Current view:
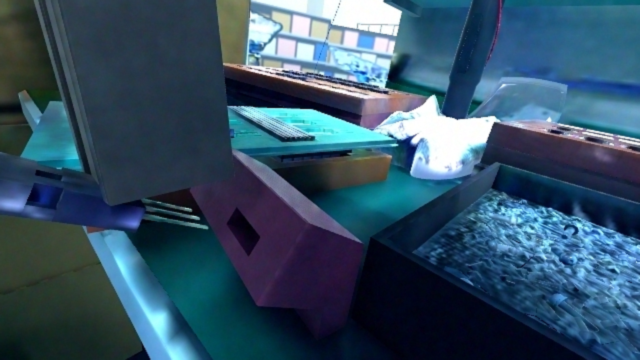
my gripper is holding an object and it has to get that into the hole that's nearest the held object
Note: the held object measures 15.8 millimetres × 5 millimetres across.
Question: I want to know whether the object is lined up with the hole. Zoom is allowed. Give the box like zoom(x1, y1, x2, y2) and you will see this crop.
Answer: zoom(0, 20, 340, 360)
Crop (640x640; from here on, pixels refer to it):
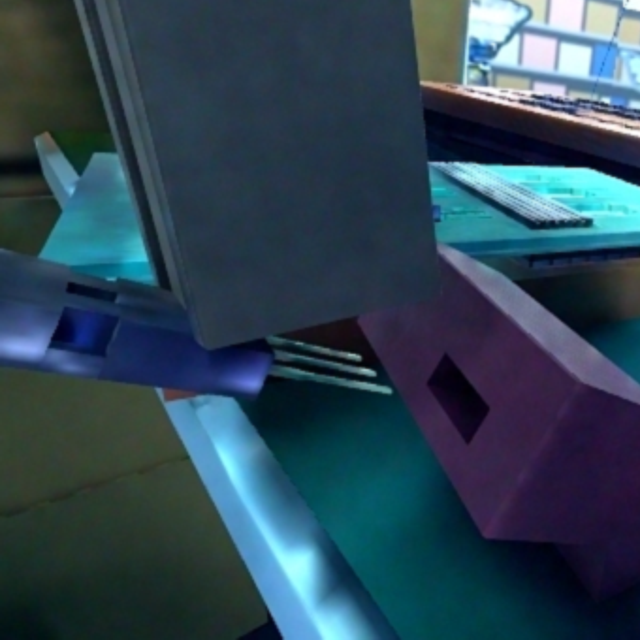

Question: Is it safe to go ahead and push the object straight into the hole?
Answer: No. Tilt the object's rear end 4° toward the top of the picture, pivoting on its leading end. Roll it 7° clockwise, as seen from its rear end. Then push it straight in.
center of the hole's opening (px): (455, 395)
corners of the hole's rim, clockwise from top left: (445, 352), (490, 408), (467, 445), (426, 383)
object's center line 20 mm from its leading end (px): (190, 337)
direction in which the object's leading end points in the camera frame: [0.64, 0.28, 0.71]
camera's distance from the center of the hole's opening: 8.3 cm
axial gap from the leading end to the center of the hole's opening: 13 mm
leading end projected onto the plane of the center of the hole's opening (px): (456, 396)
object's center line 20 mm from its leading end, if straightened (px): (196, 323)
